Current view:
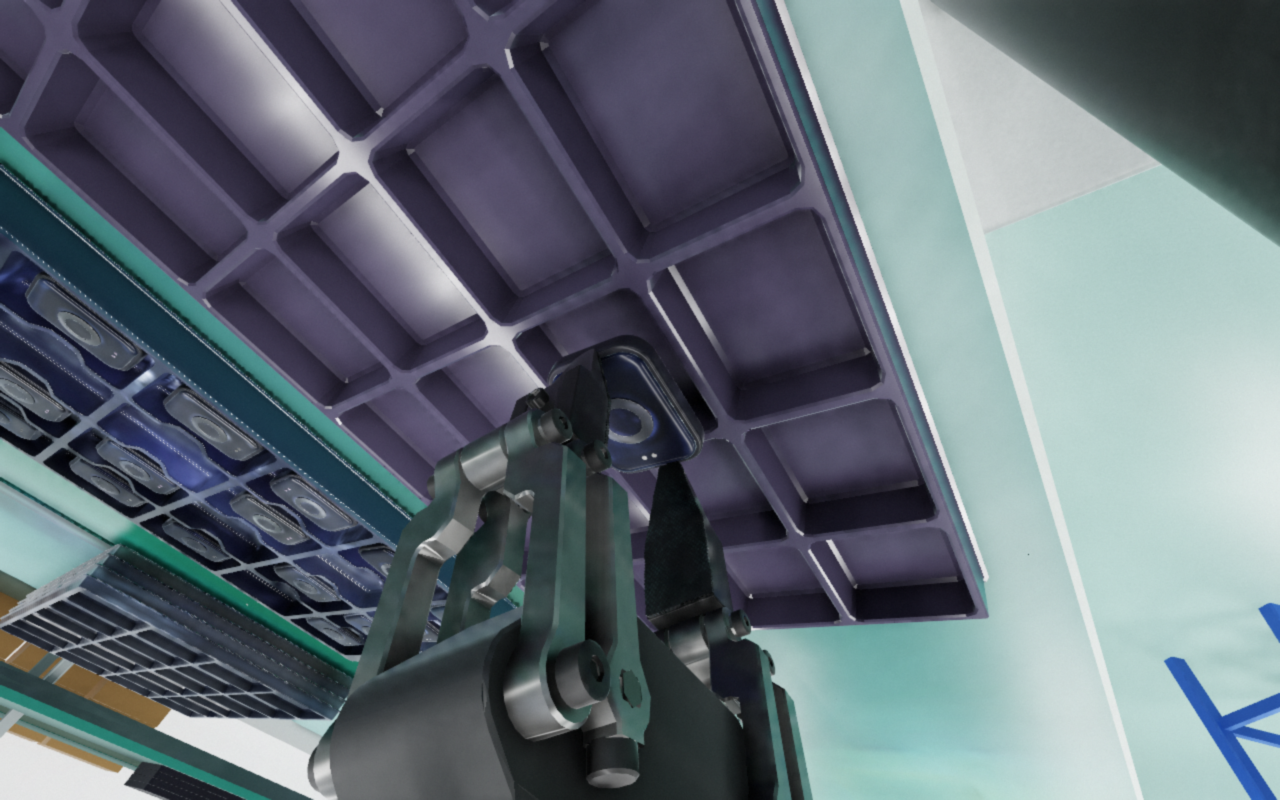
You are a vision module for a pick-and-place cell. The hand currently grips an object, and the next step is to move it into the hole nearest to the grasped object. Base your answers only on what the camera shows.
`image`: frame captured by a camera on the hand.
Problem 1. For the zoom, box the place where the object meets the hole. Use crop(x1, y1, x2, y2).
crop(440, 70, 870, 500)
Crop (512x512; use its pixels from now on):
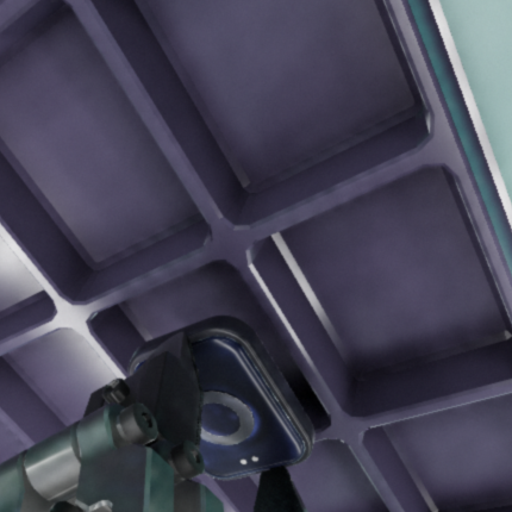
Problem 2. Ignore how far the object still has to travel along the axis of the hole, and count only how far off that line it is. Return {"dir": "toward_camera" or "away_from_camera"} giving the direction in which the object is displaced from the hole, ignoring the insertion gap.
{"dir": "toward_camera"}
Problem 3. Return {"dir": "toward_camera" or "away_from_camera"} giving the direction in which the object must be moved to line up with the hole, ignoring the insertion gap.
{"dir": "away_from_camera"}
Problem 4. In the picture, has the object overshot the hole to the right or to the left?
It has overshot to the right.
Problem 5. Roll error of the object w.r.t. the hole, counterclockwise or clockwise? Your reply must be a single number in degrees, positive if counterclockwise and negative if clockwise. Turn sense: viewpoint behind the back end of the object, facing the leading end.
-1.3
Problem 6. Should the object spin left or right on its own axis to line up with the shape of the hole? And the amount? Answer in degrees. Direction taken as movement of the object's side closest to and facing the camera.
Left, 1.3°
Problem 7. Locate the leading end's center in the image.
(226, 395)
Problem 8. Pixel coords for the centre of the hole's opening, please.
(209, 373)
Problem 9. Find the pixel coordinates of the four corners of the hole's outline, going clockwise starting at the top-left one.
(80, 319), (227, 253), (336, 427), (196, 463)
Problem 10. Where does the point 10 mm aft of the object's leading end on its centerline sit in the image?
(218, 418)
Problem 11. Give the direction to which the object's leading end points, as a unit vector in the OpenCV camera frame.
[0.20, -0.64, 0.74]
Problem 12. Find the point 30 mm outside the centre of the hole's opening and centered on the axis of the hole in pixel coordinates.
(182, 440)
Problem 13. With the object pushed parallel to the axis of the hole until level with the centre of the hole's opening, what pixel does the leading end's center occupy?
(240, 359)
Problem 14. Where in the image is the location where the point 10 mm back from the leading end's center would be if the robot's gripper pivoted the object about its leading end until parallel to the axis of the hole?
(217, 418)
